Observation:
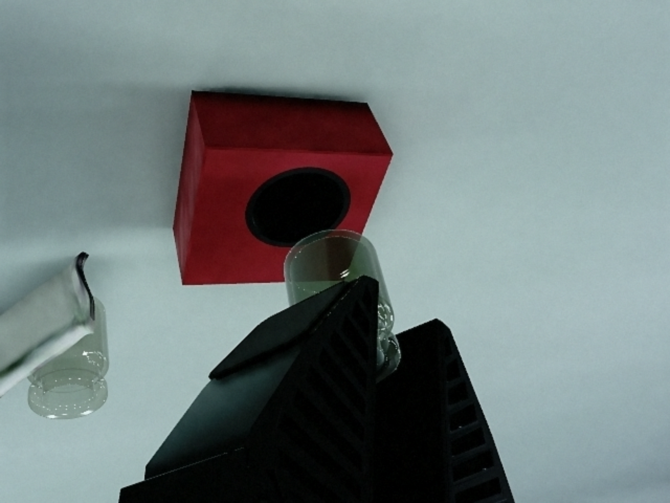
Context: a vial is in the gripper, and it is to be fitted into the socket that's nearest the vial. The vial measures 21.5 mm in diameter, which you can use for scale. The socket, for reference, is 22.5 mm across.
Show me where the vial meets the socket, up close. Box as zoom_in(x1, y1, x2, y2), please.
zoom_in(210, 150, 440, 380)
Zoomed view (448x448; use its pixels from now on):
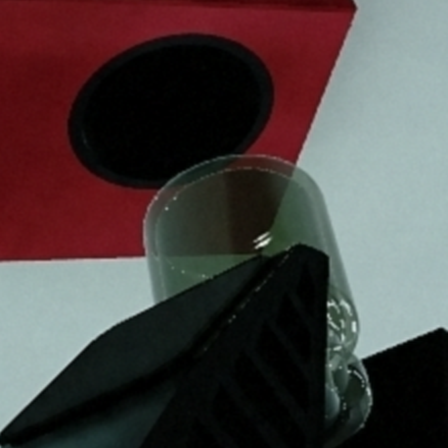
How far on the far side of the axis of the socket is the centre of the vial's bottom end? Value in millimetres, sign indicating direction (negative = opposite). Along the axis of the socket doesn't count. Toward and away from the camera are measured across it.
+3
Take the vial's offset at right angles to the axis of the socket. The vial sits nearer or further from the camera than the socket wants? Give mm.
Further, 3 mm.
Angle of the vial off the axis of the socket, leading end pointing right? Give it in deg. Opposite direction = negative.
+6
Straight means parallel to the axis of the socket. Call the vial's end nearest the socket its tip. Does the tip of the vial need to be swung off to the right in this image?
No.
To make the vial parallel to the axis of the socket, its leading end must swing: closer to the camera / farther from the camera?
Closer
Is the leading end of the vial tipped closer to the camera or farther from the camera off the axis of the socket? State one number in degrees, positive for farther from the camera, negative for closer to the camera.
+4
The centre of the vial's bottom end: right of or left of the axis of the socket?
Right
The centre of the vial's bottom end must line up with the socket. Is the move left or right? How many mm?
Left, 3 mm
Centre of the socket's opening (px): (172, 115)
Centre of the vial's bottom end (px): (234, 218)
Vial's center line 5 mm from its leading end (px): (241, 250)
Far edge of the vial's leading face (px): (253, 275)
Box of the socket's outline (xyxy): [82, 44, 260, 180]
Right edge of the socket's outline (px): (259, 85)
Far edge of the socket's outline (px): (193, 173)
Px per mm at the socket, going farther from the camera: 5.7
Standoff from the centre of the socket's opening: 16 mm
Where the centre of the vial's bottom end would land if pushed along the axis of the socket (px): (199, 124)
